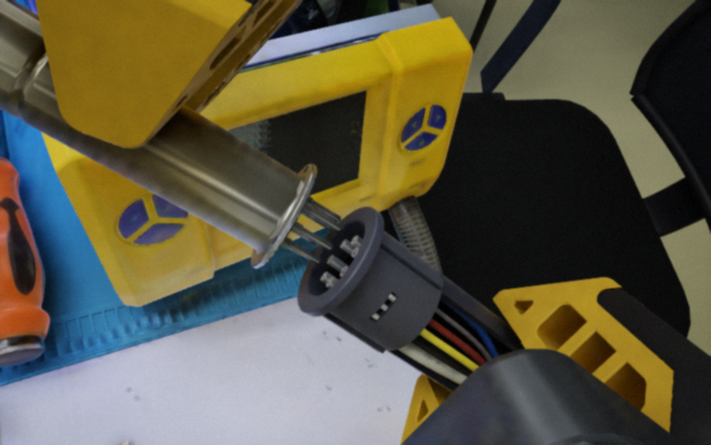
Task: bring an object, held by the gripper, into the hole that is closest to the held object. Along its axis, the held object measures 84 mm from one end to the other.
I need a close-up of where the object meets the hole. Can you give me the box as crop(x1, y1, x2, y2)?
crop(120, 110, 390, 380)
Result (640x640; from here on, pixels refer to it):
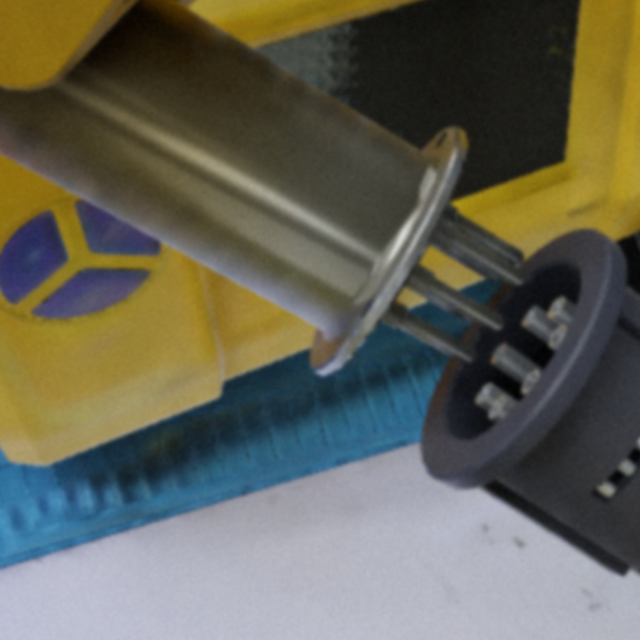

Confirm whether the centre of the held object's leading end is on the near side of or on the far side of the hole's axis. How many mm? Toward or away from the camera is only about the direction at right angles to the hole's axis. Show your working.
Leading end at (494, 310), hole at (509, 348)
Gap along the axis ≈ 1.5 mm
Pushed straight in, it lands at (505, 318)
Its miss has a component of 20.9 px to the far side
Scale that way ≈ 3.25 px/mm
Offset = 20.9 / 3.25 = 6.4 mm
Answer: 6.4 mm to the far side

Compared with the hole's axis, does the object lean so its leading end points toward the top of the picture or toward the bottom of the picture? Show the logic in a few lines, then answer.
Leading end at (494, 310)
30 mm back along its center line: (241, 164)
If it were straight, that would be at (255, 144)
The difference has a component of 25.0 px toward the bottom of the picture
At about 10.2 px/mm, that's 25.0 / 10.2 = 2.5 mm
Its back end leans asin(2.5 / 30) = 5° that way, so its leading end points toward the top of the picture
Answer: Up

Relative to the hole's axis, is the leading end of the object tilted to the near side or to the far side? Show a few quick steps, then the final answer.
Leading end at (494, 310)
30 mm back along its center line: (241, 164)
If it were straight, that would be at (255, 144)
The difference has a component of 1.6 px to the far side
At about 1.01 px/mm, that's 1.6 / 1.01 = 1.6 mm
Its back end leans asin(1.6 / 30) = 3° that way, so its leading end points to the near side
Answer: Near side
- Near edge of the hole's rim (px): (541, 371)
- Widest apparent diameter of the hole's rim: 209 px
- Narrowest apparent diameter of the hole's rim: 72 px
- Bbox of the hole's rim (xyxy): [444, 261, 578, 439]
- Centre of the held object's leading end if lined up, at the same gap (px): (498, 340)
